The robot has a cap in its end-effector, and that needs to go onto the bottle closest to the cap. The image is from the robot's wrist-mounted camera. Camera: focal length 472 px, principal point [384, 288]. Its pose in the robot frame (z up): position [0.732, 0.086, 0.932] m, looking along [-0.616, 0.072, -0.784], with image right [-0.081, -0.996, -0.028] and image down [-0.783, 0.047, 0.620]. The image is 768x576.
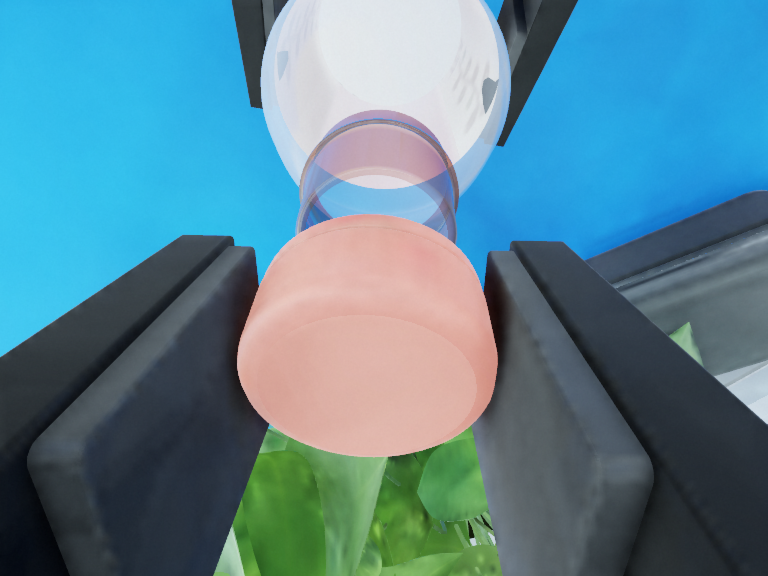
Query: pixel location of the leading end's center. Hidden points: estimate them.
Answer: [372, 305]
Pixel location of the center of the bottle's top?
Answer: [376, 241]
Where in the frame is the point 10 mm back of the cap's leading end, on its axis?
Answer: [368, 361]
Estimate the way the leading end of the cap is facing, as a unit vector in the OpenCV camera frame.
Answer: [0.02, -0.64, 0.77]
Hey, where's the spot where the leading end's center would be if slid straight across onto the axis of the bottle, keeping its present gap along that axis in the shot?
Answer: [372, 295]
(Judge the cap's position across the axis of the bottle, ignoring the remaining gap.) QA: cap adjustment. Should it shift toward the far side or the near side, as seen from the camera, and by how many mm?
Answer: Near side, 1.8 mm
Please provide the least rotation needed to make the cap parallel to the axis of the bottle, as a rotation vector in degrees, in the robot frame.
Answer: [0, 1, 0]
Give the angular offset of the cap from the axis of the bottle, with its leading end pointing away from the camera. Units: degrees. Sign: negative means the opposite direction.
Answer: -1
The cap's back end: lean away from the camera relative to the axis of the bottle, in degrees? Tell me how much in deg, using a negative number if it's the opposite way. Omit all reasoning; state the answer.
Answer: 1
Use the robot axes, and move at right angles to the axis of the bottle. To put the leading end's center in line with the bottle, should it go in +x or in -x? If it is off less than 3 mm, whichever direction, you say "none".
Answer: none
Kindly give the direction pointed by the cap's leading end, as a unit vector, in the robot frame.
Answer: [0.02, 0.00, -1.00]
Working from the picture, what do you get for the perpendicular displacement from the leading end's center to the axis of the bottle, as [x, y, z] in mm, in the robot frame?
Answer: [1.8, -0.1, 0.0]
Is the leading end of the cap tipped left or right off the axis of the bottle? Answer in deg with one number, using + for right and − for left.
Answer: 0
